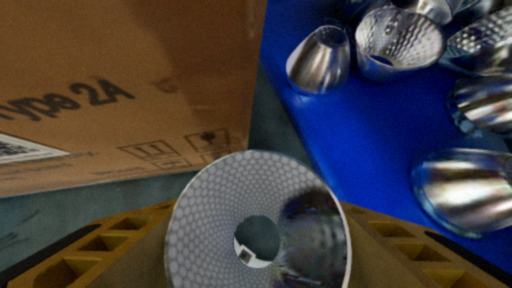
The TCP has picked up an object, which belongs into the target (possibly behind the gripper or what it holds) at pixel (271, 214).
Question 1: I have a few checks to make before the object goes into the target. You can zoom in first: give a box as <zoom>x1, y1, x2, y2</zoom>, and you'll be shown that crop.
<zoom>200, 68, 420, 288</zoom>
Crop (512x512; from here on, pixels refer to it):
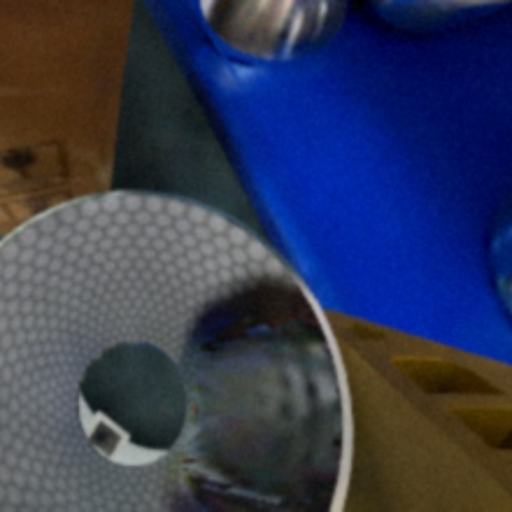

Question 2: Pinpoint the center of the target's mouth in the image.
(165, 340)

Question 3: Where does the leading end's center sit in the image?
(132, 400)

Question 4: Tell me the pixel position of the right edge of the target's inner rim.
(262, 340)

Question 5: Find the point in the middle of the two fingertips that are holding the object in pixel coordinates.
(135, 323)

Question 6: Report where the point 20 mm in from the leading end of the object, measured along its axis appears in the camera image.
(133, 387)

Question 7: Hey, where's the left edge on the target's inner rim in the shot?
(65, 340)

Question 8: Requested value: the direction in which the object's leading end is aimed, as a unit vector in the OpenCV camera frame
[0.00, 0.58, 0.82]

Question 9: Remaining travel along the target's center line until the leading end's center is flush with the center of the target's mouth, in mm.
Hard to tell from nearly end-on: probably 27 to 45 mm. A side view would help.

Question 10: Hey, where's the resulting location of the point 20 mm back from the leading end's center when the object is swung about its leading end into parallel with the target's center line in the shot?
(138, 410)

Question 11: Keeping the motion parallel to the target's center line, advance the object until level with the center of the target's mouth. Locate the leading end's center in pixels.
(126, 387)

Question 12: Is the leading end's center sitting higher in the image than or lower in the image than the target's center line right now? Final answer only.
lower

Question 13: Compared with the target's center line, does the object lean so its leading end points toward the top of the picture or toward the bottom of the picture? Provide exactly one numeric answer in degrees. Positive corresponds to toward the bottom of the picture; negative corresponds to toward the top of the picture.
13.4

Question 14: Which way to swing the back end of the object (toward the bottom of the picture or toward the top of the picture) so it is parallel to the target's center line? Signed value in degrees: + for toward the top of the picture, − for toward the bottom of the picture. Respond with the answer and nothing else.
-13.4

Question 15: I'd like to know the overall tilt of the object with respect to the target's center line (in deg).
13.7
